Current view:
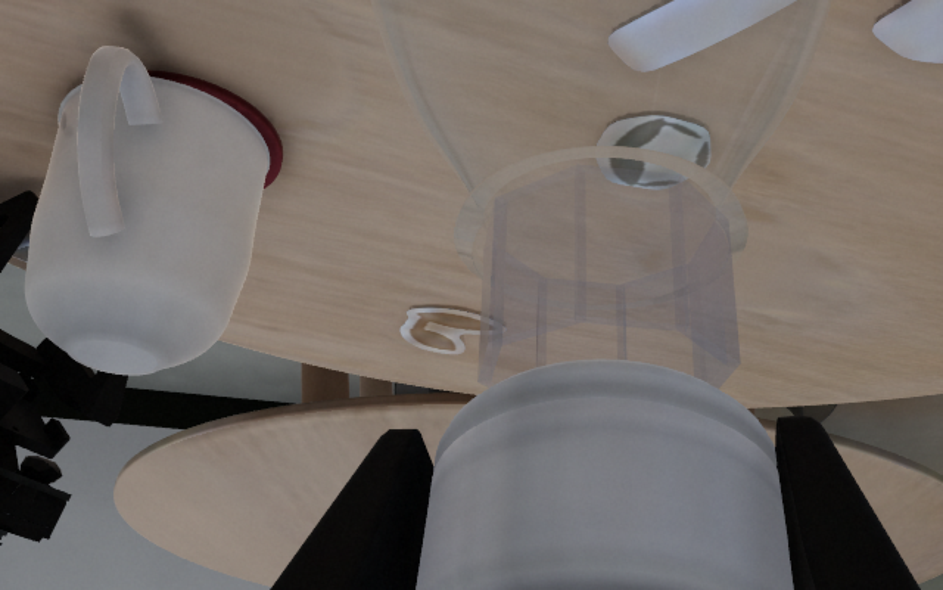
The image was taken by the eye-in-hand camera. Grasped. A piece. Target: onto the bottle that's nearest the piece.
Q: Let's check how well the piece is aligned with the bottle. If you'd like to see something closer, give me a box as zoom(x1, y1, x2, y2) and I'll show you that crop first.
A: zoom(310, 150, 750, 590)
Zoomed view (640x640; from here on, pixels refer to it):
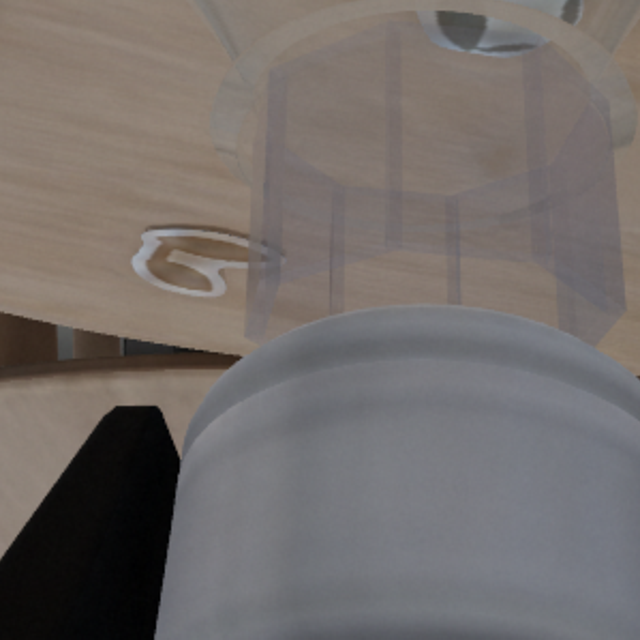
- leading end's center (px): (427, 440)
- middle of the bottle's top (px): (427, 324)
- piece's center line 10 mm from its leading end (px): (427, 575)
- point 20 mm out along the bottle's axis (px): (431, 610)
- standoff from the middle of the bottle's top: 9.1 mm
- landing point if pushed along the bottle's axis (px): (426, 314)
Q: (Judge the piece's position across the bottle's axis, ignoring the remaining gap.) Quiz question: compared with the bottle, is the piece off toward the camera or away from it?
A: Toward it
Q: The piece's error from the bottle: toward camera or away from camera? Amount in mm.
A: Toward camera, 1.8 mm.
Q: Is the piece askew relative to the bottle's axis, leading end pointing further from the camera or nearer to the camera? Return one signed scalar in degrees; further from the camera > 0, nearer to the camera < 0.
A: 16
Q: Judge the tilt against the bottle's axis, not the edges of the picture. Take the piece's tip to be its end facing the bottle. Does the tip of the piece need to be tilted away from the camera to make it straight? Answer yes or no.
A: no
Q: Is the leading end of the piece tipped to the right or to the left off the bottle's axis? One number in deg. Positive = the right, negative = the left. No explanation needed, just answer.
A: 1
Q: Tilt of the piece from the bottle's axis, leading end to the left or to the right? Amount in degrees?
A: right, 1°
